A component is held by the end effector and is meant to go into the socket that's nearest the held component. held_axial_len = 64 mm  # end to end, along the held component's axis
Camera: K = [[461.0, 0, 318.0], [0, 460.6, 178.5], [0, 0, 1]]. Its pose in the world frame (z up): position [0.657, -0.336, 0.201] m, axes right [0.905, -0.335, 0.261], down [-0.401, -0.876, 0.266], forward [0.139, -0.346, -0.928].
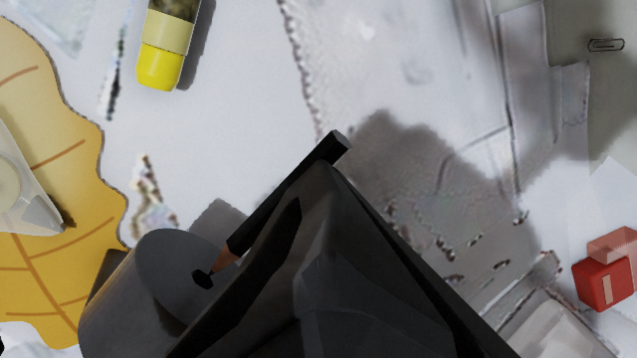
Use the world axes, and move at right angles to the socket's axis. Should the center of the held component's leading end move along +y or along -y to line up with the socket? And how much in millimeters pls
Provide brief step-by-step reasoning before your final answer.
Move right ≈ -0.7 mm, along [0.42, -0.84, 0.33]
Move to the far side ≈ 1.7 mm, along [0.34, -0.19, -0.92]
y: -0.7 × -0.84 + 1.7 × -0.19 = 0.3 mm
=> +y, 0.3 mm
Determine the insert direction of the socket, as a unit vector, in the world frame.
[-0.84, -0.50, -0.20]
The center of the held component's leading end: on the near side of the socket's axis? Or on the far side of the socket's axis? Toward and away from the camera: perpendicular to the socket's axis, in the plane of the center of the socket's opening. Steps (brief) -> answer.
Leading end at [207, 277], socket at [202, 279]
Gap along the axis ≈ 2.7 mm
Pushed straight in, it lands at [202, 283]
Its miss has a component of 3.0 px to the near side
Scale that way ≈ 1.75 px/mm
Offset = 3.0 / 1.75 = 1.7 mm
=> Near side
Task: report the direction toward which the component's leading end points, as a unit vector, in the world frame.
[-0.80, -0.49, -0.34]
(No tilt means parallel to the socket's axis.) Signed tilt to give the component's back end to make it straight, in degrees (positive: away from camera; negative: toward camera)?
+8°
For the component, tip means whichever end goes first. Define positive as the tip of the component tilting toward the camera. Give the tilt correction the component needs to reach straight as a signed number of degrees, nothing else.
8
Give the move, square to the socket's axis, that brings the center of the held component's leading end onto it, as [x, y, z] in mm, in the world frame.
[0.3, 0.3, -1.8]
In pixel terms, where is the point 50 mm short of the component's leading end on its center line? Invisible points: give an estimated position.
[307, 174]
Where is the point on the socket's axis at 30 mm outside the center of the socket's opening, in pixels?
[259, 214]
